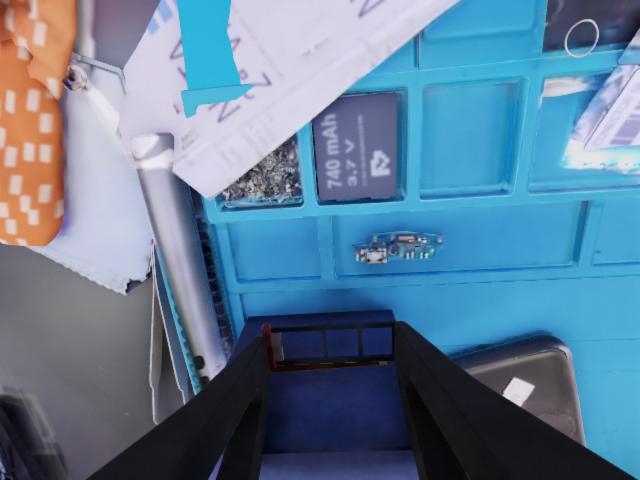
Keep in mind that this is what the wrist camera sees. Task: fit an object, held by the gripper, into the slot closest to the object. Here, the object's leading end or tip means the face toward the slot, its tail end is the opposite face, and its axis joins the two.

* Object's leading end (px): (331, 366)
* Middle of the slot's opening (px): (322, 367)
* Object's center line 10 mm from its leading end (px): (329, 340)
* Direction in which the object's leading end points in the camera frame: [0.07, 0.95, 0.31]
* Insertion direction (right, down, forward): [0.08, 0.95, 0.31]
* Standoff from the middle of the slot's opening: 10.7 mm
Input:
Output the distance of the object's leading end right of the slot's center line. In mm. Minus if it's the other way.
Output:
3.3
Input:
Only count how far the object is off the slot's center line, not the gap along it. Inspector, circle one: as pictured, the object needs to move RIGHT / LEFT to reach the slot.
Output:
Left
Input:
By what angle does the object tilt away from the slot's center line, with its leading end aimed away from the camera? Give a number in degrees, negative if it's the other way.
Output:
-0.2
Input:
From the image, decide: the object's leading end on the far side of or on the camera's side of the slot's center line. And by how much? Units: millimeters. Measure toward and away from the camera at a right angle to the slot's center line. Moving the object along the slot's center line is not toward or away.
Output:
12.1 mm to the camera's side
